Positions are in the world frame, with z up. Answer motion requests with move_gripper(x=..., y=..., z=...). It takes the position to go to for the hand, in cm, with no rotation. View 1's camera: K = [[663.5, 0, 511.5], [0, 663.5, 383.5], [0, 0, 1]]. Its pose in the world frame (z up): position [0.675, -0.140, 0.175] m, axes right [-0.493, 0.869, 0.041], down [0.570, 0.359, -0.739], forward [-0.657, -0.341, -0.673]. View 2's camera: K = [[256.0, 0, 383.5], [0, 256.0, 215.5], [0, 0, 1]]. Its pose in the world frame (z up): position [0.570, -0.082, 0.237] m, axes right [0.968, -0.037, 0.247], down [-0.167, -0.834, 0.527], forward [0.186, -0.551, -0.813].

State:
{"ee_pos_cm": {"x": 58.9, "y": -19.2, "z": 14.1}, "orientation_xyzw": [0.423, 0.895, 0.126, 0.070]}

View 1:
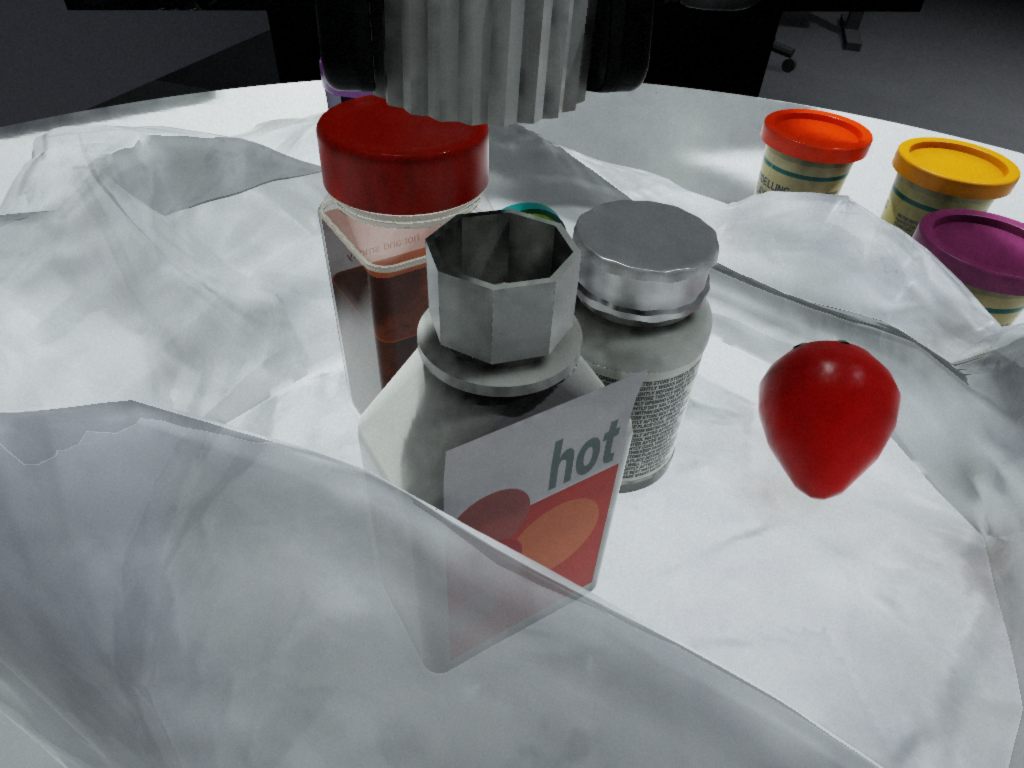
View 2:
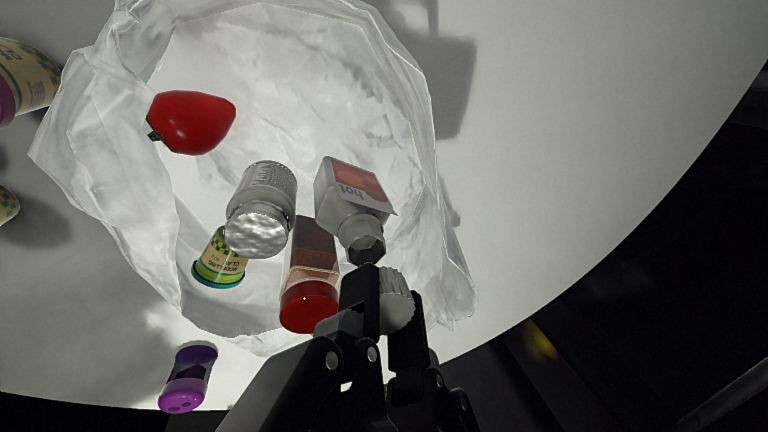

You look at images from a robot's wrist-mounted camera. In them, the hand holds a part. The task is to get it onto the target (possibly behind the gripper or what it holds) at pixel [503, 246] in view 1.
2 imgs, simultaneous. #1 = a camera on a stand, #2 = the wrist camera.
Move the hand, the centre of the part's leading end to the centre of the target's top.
move_gripper(x=58.8, y=-18.7, z=11.4)
